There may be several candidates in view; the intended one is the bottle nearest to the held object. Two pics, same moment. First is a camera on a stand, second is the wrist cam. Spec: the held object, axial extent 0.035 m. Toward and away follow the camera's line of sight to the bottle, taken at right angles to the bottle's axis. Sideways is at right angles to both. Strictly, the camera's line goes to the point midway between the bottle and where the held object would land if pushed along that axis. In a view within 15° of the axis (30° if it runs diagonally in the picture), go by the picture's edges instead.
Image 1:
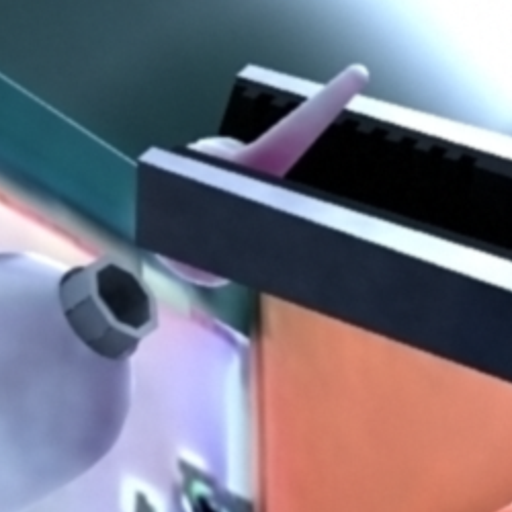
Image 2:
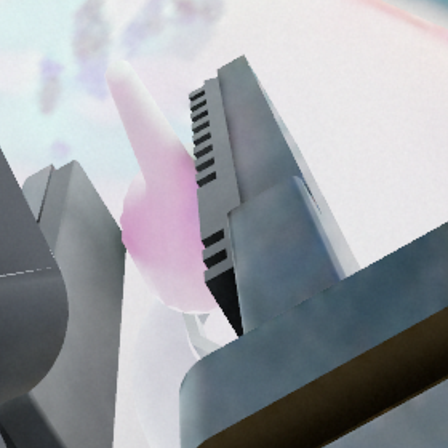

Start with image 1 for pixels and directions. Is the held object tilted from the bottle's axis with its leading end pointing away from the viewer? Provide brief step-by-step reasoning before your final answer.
Leading end at (186, 235)
30 mm back along its center line: (333, 96)
If it were straight, that would be at (354, 117)
The difference has a component of 3.4 px toward the viewer
At about 3.82 px/mm, that's 3.4 / 3.82 = 0.9 mm
Its back end leans asin(0.9 / 30) = 2° that way, so its leading end points away from the viewer
=> yes
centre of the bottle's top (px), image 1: (123, 296)
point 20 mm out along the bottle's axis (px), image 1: (229, 222)
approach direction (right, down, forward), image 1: [-0.75, 0.47, 0.47]
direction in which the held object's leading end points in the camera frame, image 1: [-0.67, 0.55, 0.50]
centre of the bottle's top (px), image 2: (231, 309)
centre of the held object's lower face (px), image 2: (209, 251)
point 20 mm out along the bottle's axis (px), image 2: (195, 241)
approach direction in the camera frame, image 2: [0.22, 0.58, 0.78]
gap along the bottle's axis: 13.2 mm
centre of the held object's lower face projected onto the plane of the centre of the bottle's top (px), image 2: (231, 295)
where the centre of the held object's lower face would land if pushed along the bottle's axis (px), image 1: (118, 284)

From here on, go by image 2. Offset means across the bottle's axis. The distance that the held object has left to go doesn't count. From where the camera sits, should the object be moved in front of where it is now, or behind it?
in front

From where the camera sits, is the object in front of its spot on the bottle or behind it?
behind
